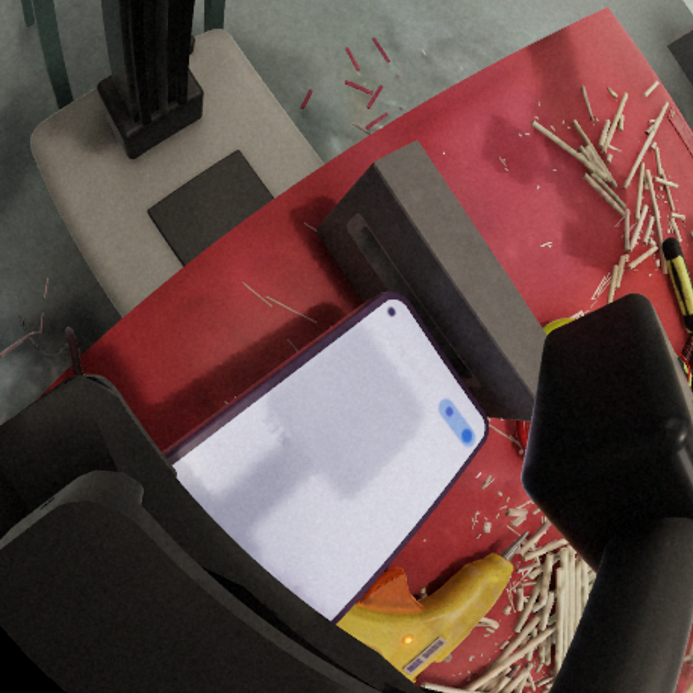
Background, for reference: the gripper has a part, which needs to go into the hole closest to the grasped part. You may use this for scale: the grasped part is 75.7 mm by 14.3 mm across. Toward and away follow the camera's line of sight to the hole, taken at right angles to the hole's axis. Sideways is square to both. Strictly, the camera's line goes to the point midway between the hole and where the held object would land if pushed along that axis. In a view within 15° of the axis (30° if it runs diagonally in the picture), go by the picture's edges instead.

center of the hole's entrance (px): [411, 307]
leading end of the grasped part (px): [439, 362]
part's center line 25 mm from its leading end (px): [402, 400]
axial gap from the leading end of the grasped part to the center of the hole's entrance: 7.5 mm
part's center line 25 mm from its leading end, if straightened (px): [397, 401]
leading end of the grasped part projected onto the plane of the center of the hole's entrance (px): [451, 350]
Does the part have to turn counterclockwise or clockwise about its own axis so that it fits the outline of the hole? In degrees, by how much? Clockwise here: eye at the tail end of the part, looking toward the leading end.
1° counterclockwise
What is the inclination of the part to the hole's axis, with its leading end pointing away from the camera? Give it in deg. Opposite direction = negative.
+12
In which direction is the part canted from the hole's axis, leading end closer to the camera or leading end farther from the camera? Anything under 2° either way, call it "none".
farther
